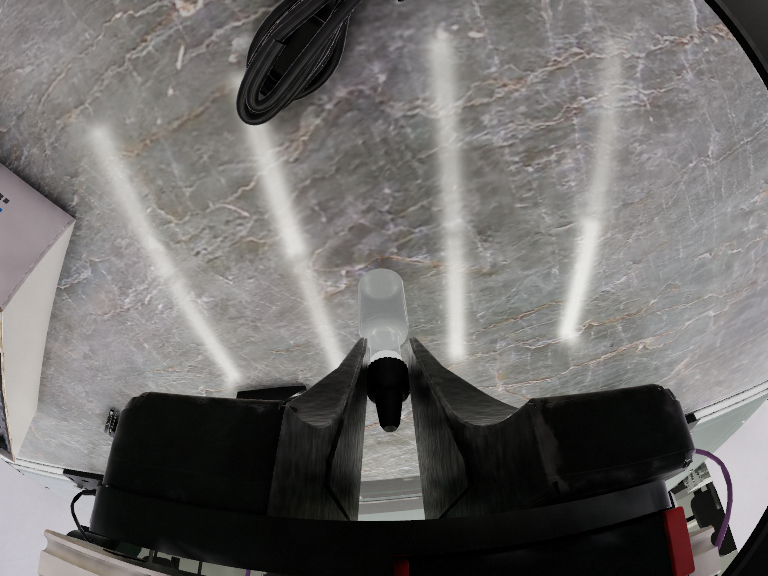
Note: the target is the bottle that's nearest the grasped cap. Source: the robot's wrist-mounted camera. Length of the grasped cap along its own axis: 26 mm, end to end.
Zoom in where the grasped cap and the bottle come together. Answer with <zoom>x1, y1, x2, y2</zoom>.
<zoom>330, 330, 450, 450</zoom>
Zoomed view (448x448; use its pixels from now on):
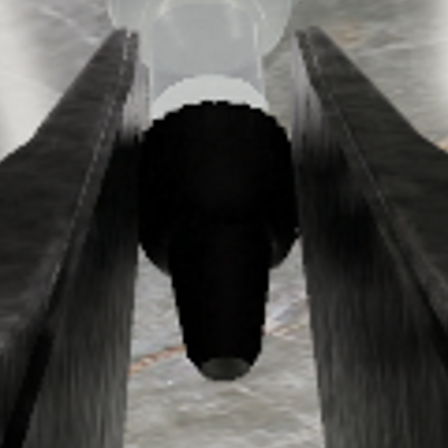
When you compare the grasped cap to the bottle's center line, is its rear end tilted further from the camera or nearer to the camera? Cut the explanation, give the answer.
Nearer
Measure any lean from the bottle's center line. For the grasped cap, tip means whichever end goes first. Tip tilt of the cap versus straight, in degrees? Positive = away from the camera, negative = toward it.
+2°
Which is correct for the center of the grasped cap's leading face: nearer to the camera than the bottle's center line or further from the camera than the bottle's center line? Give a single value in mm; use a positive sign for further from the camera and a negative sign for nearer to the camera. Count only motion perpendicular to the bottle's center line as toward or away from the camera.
1.8
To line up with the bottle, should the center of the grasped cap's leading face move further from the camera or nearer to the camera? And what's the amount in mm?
Nearer, 1.8 mm
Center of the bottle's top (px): [208, 112]
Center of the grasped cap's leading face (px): [214, 148]
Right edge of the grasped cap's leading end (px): [291, 144]
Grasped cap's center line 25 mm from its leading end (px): [224, 365]
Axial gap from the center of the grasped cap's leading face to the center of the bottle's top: 3.3 mm
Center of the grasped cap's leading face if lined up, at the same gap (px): [210, 138]
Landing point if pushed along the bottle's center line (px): [212, 123]
